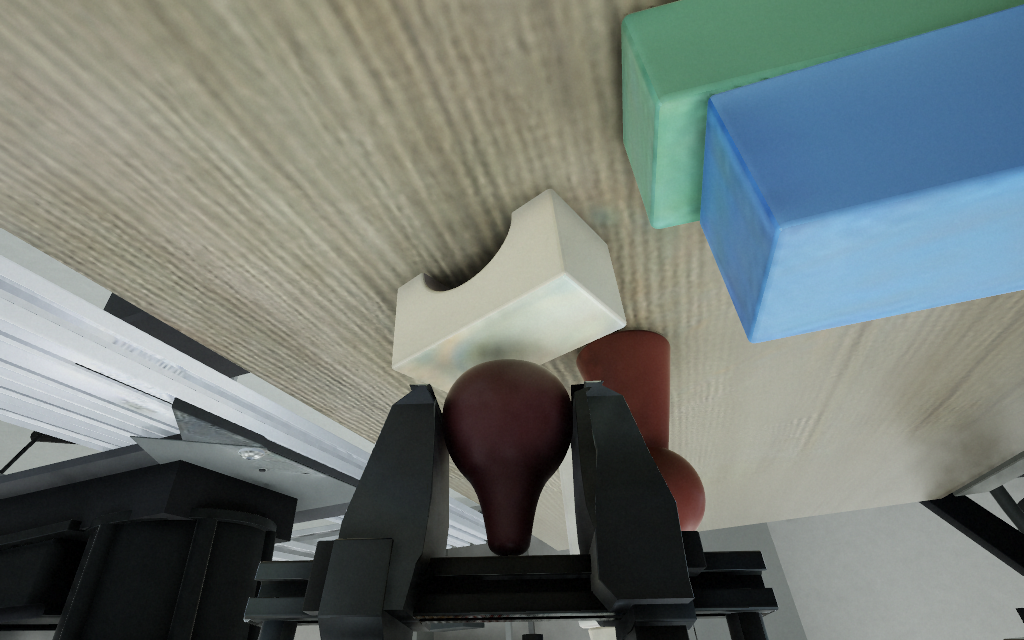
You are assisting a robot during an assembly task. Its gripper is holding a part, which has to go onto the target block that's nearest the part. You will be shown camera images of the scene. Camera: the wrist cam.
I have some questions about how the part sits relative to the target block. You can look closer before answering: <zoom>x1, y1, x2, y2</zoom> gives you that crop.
<zoom>290, 140, 770, 620</zoom>
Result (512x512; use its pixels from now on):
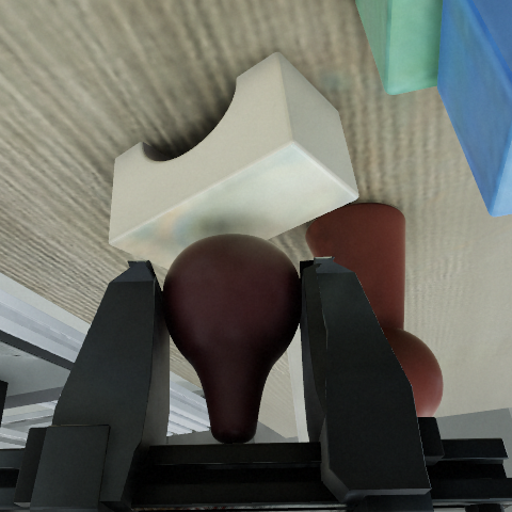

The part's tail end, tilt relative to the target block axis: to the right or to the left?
Left

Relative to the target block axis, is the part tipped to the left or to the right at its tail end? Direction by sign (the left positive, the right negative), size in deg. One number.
3.1

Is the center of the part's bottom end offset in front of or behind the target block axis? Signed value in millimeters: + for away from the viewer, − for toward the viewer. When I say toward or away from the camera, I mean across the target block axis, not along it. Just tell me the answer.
3.1

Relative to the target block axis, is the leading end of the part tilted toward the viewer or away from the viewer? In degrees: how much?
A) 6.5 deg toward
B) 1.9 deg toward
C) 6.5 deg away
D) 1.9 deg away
C
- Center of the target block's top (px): (229, 223)
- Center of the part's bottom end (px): (232, 266)
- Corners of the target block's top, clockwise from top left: (105, 245), (294, 142), (362, 199), (184, 278)
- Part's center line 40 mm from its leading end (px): (233, 439)
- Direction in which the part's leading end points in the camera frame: [-0.01, -0.75, 0.66]
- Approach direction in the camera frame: [-0.07, -0.82, 0.57]
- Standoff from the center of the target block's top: 10.7 mm
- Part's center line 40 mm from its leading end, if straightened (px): (245, 443)
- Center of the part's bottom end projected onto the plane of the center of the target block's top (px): (229, 229)
